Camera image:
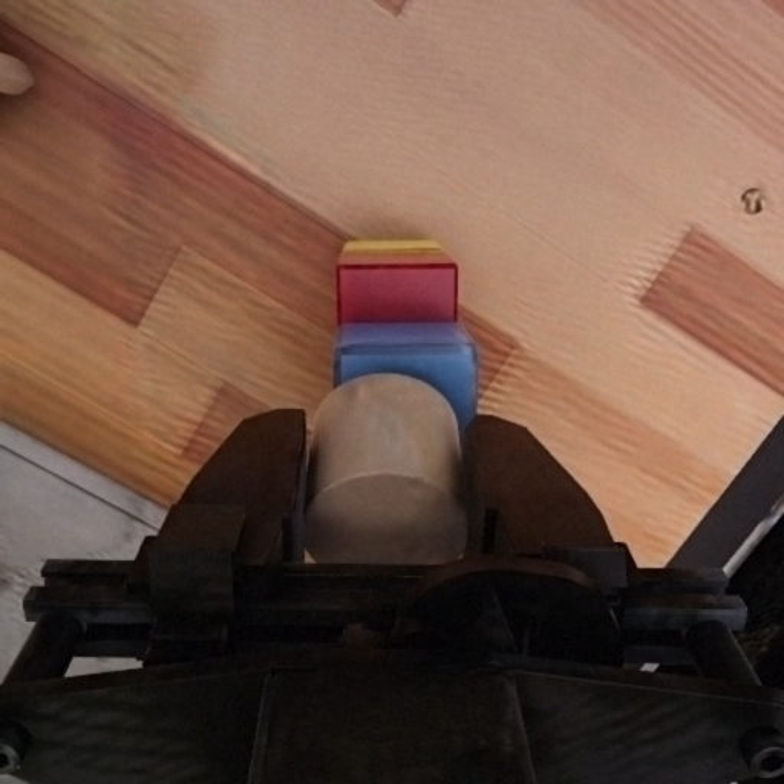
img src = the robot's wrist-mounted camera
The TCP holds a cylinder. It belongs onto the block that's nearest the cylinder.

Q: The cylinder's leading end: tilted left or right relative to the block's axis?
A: Right
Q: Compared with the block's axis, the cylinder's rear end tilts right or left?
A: Left
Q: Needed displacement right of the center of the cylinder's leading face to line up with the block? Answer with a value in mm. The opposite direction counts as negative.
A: 4.7
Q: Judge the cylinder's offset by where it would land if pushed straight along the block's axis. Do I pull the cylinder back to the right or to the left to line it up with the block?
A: right
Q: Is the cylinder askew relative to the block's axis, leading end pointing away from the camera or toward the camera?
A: Toward
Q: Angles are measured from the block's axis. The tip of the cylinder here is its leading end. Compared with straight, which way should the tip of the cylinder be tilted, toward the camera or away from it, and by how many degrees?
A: Away from the camera, 21°
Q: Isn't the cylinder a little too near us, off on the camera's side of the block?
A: No
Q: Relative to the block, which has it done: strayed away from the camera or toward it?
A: away
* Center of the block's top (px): [406, 414]
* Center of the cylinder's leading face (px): [385, 430]
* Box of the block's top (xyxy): [332, 345, 479, 480]
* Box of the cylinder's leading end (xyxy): [312, 371, 457, 483]
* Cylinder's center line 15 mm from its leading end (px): [385, 481]
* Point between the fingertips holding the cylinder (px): [384, 456]
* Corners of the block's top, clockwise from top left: [332, 347], [479, 345], [476, 478], [335, 480]
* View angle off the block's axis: 17 deg
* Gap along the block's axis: 6.1 mm
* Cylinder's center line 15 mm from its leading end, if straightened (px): [387, 455]
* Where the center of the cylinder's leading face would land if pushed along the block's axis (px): [384, 422]
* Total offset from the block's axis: 4.8 mm
